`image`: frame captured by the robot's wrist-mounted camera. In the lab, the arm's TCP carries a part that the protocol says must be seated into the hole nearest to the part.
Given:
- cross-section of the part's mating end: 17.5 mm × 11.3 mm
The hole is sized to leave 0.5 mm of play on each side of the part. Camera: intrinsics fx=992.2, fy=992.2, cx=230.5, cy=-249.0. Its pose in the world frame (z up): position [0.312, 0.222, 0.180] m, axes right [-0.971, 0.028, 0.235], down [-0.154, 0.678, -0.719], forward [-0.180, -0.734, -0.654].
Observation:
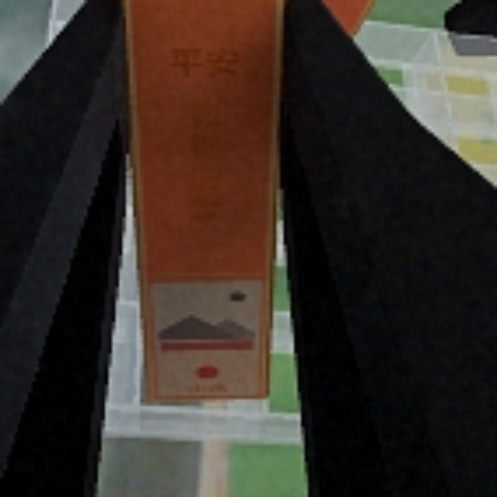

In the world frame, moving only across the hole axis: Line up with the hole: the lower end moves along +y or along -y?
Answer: -y
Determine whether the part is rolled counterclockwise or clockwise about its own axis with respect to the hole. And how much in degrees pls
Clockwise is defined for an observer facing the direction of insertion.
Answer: 0.6° clockwise
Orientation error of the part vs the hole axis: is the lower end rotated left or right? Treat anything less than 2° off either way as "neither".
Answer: right
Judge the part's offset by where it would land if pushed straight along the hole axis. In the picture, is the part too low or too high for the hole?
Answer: It's too low in the picture.
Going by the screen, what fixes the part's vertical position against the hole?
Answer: Bring it higher
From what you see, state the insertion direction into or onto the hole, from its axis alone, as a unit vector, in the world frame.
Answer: [0.00, 0.00, -1.00]
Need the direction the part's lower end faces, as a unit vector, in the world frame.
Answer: [-0.22, 0.21, -0.95]
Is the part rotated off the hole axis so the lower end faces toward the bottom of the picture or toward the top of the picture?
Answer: down
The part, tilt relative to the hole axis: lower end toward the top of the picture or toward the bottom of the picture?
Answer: down
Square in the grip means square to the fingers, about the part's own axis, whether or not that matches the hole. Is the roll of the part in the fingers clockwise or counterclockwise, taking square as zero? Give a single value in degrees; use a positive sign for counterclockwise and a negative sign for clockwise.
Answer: 0.6
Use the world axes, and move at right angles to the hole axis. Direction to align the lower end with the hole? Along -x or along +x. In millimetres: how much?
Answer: 0 mm
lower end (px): [207, 361]
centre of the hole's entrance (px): [202, 357]
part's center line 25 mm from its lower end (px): [206, 259]
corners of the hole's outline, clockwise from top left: [144, 305], [259, 314], [262, 411], [139, 404]
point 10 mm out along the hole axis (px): [217, 335]
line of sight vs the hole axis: 20.2°
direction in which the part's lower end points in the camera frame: [-0.01, 0.86, 0.51]
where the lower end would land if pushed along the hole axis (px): [200, 372]
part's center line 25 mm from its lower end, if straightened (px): [250, 301]
